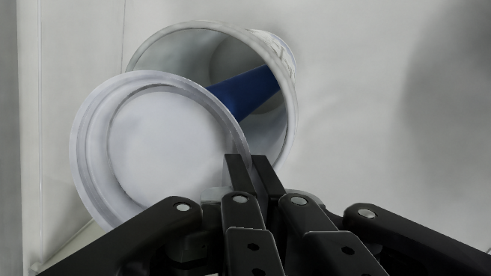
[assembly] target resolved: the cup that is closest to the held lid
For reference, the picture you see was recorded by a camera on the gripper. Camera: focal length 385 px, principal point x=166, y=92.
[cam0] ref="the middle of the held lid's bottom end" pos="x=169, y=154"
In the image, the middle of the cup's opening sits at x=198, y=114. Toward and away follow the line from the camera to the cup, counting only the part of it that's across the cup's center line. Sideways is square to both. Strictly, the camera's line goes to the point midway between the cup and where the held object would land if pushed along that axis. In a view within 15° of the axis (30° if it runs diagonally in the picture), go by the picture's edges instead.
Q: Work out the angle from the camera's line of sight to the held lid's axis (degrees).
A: 30
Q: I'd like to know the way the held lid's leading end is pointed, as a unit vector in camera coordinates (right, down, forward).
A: [0.38, -0.19, 0.91]
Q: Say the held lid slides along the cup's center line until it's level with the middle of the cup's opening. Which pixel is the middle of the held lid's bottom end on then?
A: x=173, y=150
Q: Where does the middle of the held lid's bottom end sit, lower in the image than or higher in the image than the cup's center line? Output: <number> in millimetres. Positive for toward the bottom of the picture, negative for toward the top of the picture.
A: 5.9
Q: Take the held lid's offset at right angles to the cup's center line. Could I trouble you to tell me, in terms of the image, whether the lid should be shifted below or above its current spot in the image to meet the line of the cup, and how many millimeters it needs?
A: Above, 5.9 mm
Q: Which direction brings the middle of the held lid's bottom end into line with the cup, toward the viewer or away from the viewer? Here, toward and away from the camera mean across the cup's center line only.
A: toward
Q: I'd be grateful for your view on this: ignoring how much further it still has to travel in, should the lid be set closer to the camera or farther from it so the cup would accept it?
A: closer
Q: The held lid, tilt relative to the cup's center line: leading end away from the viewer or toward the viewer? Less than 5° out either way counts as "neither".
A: neither
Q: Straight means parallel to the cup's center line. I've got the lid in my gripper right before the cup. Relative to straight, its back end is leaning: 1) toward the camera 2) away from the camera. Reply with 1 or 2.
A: 1
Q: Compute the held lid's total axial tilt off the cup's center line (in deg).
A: 4
